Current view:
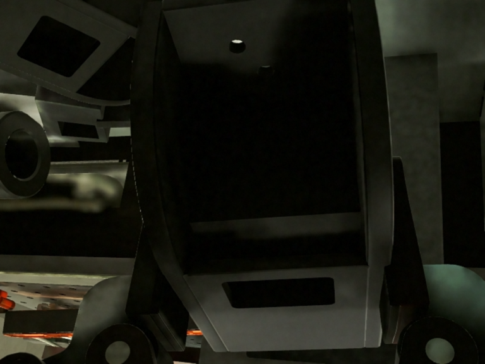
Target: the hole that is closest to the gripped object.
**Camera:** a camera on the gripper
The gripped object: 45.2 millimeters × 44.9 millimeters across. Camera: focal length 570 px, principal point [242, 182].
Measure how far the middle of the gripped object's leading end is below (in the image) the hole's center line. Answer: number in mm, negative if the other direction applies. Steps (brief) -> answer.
Leading end at [293, 272], hole at [325, 285]
Gap along the axis ≈ 20.7 mm
Pushed straight in, it lands at [306, 289]
Its miss has a component of 3.3 px toward the bottom of the picture
Scale that way ≈ 3.08 px/mm
Offset = 3.3 / 3.08 = 1.1 mm
=> 1.1
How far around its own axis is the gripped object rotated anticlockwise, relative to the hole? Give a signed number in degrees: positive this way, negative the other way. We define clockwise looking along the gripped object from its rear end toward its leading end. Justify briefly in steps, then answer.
Across its leading end, its midline runs from [217, 276] to [372, 269]
Matched to the hole, that would run from [218, 267] to [372, 278]
So it's rolled about 7° anticlockwise
=> 7
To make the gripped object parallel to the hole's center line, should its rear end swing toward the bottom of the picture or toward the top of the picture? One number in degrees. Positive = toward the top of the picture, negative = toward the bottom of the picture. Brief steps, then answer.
Leading end at [293, 272]
50 mm back along its center line: [273, 177]
If it were straight, that would be at [245, 210]
The difference has a component of 31.4 px toward the top of the picture
At about 4.26 px/mm, that's 31.4 / 4.26 = 7.4 mm
Its rear end leans asin(7.4 / 50) = 9° that way, so its leading end points toward the bottom of the picture
=> -9
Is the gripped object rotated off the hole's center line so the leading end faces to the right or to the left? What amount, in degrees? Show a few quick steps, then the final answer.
Leading end at [293, 272]
50 mm back along its center line: [273, 177]
If it were straight, that would be at [245, 210]
The difference has a component of 27.6 px to the right
At about 4.53 px/mm, that's 27.6 / 4.53 = 6.1 mm
Its rear end leans asin(6.1 / 50) = 7° that way, so its leading end points to the left
=> 7 deg left
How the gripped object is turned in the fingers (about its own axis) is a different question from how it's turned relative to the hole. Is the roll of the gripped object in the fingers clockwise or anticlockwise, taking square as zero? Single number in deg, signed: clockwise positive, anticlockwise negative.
-1
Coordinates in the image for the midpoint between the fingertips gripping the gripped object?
[279, 175]
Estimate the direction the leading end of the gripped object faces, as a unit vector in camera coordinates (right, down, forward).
[0.16, 0.54, 0.82]
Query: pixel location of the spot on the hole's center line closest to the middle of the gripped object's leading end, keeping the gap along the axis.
[314, 267]
